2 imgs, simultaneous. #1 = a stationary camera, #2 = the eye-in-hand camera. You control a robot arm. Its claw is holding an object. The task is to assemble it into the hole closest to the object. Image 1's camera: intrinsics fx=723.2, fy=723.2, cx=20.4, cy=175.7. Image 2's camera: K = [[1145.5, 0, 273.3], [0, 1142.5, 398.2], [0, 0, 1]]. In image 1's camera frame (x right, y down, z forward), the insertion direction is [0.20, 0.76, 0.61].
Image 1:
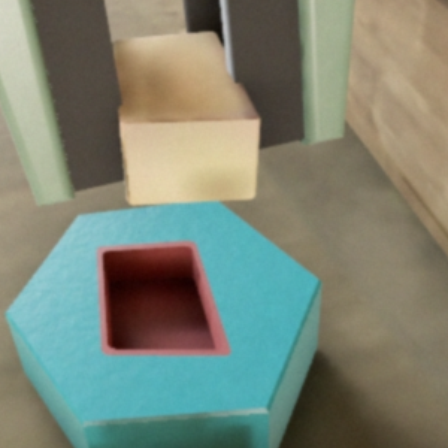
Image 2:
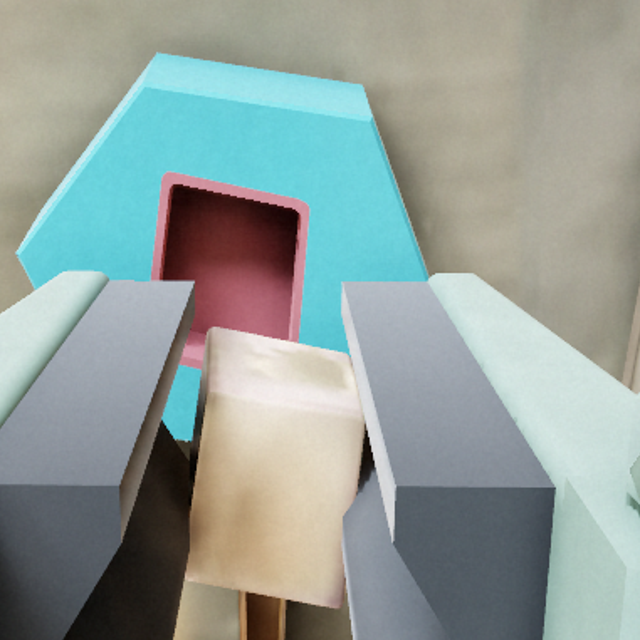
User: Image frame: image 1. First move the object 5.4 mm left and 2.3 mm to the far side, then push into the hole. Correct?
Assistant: Yes. It's already straight, so go ahead.
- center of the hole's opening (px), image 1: (157, 295)
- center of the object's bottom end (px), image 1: (181, 155)
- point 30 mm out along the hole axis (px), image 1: (137, 145)
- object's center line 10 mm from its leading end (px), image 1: (174, 90)
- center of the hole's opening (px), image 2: (231, 286)
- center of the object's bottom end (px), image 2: (273, 434)
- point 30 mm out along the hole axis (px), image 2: (219, 407)
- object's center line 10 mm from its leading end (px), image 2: (272, 490)
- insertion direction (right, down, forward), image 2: [0.00, -0.46, 0.89]
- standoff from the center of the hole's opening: 29.3 mm
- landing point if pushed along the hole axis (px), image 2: (273, 312)
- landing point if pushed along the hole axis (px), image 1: (194, 304)
